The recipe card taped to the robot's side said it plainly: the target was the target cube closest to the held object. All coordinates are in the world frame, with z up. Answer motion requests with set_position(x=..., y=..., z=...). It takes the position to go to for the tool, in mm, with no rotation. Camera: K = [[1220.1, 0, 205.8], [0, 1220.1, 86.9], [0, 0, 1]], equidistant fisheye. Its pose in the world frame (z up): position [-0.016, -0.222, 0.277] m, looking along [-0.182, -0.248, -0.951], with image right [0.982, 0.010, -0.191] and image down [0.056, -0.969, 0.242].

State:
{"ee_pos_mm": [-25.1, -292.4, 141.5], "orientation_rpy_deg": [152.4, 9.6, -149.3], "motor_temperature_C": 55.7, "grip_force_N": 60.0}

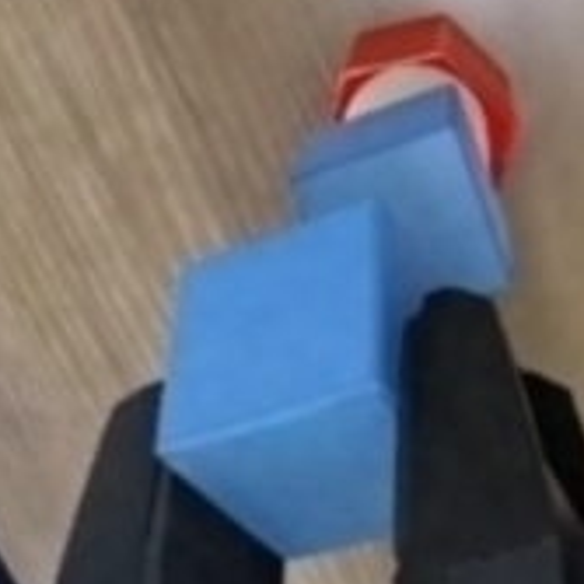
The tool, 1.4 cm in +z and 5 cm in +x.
set_position(x=24.9, y=-292.4, z=155.5)

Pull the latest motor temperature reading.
55.7 C
